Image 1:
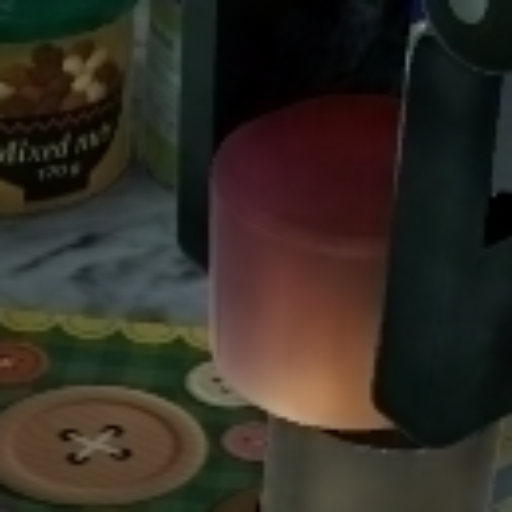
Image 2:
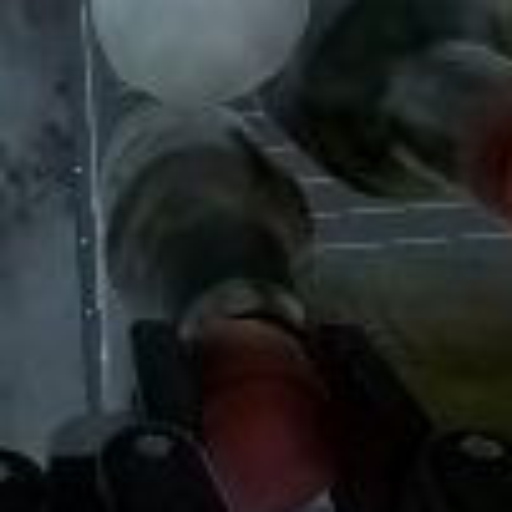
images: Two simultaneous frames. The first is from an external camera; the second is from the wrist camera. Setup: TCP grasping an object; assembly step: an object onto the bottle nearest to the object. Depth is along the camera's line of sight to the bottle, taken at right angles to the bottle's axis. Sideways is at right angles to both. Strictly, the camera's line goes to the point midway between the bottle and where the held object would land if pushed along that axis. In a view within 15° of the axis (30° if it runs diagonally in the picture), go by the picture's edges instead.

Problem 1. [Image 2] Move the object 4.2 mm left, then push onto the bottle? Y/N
No. That move goes the wrong way. Swing the object's back end 6° towards the camera, pivoting on its leading end. Move the object 4.2 mm right. Then guide it straight on.
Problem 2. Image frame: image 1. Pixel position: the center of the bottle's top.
(391, 380)
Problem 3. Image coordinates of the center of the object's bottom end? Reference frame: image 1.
(351, 341)
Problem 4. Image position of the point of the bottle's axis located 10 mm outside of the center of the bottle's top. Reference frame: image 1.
(403, 285)
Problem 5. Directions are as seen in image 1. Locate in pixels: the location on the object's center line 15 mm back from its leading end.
(359, 202)
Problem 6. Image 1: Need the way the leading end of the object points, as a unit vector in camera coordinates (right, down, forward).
[-0.09, 0.83, 0.55]
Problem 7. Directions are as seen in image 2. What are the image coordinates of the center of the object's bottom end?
(234, 391)
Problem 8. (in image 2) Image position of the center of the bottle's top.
(256, 374)
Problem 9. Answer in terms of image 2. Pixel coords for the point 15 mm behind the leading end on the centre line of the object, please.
(249, 439)
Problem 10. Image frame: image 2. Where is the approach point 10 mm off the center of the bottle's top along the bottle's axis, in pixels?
(265, 398)
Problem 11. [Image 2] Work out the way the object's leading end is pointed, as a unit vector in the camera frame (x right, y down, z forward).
[0.01, -0.41, 0.91]
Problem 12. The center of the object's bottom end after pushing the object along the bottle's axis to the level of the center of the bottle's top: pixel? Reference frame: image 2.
(231, 384)
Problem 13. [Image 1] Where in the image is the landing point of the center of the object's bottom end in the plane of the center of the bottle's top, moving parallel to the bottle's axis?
(348, 367)
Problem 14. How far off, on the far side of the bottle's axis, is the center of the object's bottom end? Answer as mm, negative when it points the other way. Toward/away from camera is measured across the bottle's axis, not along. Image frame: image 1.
1.2
